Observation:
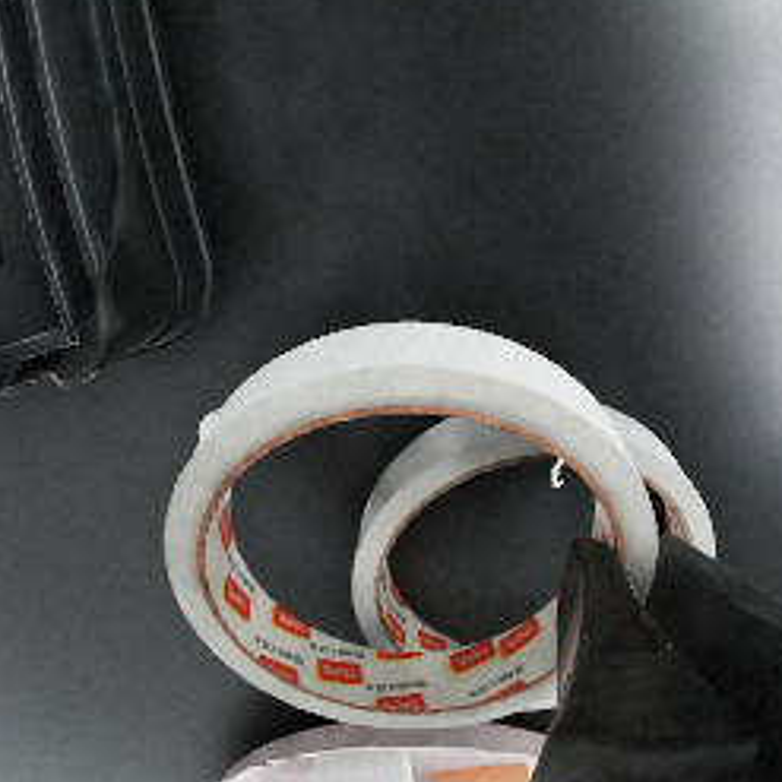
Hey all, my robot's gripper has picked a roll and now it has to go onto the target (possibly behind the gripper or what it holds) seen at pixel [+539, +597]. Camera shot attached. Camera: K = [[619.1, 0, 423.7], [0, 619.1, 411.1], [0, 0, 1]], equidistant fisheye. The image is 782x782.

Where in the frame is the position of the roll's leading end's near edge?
(374, 323)

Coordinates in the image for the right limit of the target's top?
(714, 570)

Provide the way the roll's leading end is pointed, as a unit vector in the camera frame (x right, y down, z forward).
[-0.01, -0.47, 0.88]

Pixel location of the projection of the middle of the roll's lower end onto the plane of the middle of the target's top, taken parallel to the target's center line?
(413, 510)

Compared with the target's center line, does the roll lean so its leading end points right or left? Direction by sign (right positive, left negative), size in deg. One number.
-1

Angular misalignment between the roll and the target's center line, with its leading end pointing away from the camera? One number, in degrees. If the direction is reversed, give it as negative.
-4

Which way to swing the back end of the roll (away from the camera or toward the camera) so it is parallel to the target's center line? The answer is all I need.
Toward

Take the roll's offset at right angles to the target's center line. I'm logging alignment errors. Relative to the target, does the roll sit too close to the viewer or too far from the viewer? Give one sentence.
It sits too close to the viewer.

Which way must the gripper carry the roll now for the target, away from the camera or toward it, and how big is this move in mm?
Away from the camera, 29.3 mm.
